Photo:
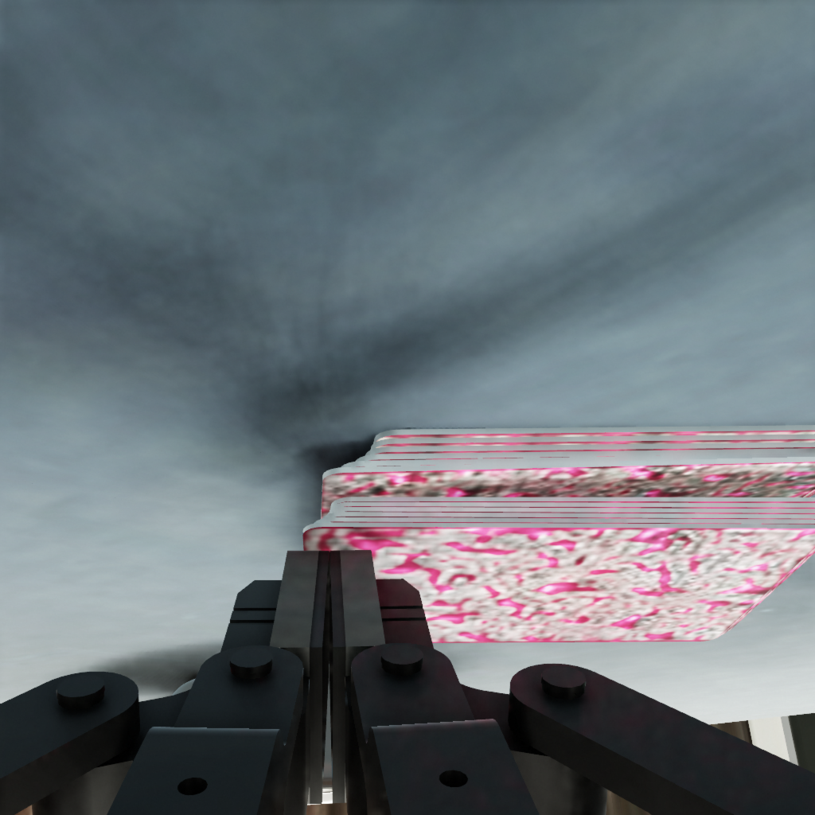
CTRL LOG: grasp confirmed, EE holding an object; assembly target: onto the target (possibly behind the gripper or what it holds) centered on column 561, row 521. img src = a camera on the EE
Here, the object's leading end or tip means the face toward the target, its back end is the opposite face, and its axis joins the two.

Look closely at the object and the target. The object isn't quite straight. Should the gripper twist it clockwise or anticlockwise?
clockwise
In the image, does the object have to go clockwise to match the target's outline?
Yes.
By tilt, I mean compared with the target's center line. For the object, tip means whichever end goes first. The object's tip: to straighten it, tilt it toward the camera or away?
Toward, by 8.2°.
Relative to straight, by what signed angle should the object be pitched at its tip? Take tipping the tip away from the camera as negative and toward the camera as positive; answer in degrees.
+8.2°
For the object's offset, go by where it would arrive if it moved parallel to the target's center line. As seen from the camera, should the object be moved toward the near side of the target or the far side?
near
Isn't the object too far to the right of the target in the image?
No
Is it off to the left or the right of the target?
left
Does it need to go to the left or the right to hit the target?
right
